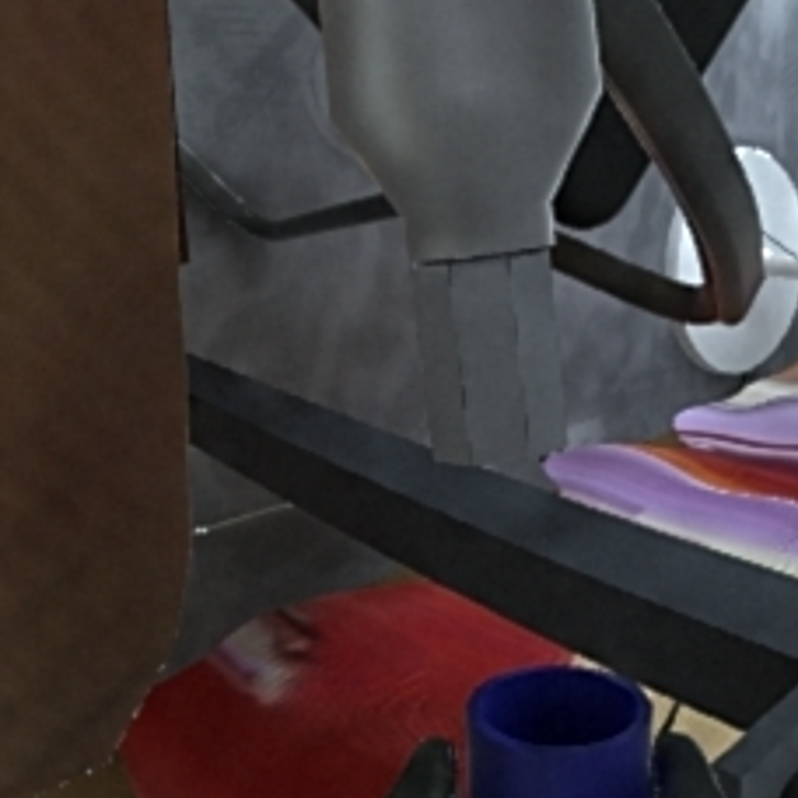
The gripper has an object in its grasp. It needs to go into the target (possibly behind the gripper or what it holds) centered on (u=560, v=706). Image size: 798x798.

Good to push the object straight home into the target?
Not yet. Tilt the object's back end 7° right, pivoting on its leading end. Move the object 5.8 mm right and 8.4 mm to the near side. Then guide it straight in.
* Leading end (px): [501, 447]
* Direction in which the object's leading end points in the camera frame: [0.10, 0.99, 0.12]
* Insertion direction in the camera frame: [-0.02, 0.99, 0.12]
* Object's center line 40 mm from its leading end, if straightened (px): [507, 27]
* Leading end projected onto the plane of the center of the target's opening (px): [501, 667]
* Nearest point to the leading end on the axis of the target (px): [564, 470]
